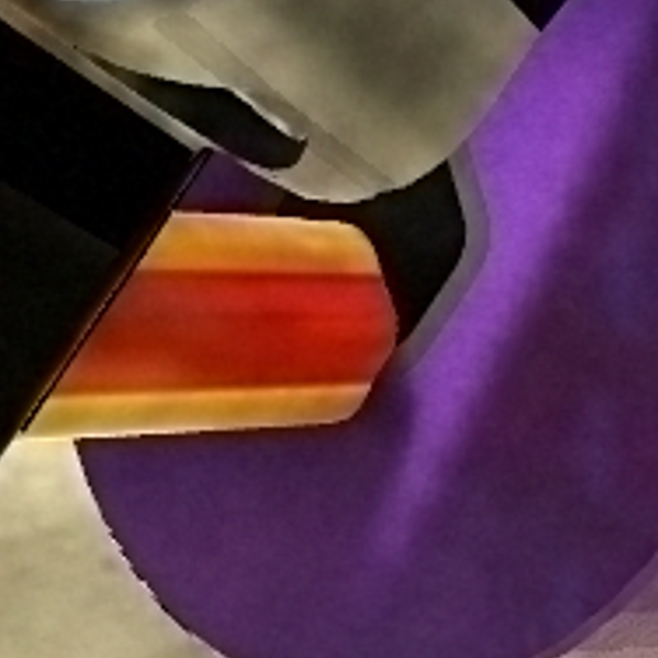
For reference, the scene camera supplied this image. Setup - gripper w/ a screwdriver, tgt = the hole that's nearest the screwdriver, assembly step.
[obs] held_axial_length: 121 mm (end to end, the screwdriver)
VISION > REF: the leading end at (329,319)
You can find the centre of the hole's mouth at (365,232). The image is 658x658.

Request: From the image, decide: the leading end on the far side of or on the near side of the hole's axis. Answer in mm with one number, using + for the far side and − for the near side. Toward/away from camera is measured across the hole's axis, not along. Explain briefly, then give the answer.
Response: Leading end at (329,319), hole at (365,232)
Gap along the axis ≈ 3.5 mm
Pushed straight in, it lands at (369,326)
Its miss has a component of 22.2 px to the near side
Scale that way ≈ 13.29 px/mm
Offset = 22.2 / 13.29 = 1.7 mm
Final answer: -1.7
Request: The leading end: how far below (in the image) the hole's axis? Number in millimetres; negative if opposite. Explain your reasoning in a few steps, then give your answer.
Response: Leading end at (329,319), hole at (365,232)
Gap along the axis ≈ 3.5 mm
Pushed straight in, it lands at (369,326)
Its miss has a component of 91.5 px toward the bottom of the picture
Scale that way ≈ 17.46 px/mm
Offset = 91.5 / 17.46 = 5.2 mm
Final answer: +5.2
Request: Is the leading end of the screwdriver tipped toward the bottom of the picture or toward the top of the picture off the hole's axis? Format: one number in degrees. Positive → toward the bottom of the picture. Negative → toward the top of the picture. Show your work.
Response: Leading end at (329,319)
10 mm back along its center line: (197,320)
If it were straight, that would be at (205,297)
The difference has a component of 24.0 px toward the bottom of the picture
At about 19.15 px/mm, that's 24.0 / 19.15 = 1.3 mm
Its tail end leans asin(1.3 / 10) = 7° that way, so its leading end points toward the top of the picture
Final answer: -7
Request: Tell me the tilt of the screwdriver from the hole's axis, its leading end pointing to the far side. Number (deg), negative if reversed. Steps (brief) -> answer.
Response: Leading end at (329,319)
10 mm back along its center line: (197,320)
If it were straight, that would be at (205,297)
The difference has a component of 3.7 px to the far side
At about 13.67 px/mm, that's 3.7 / 13.67 = 0.3 mm
Its tail end leans asin(0.3 / 10) = 2° that way, so its leading end points to the near side
Final answer: -2
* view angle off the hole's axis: 41°
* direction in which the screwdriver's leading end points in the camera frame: [0.68, -0.05, 0.73]
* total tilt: 7°
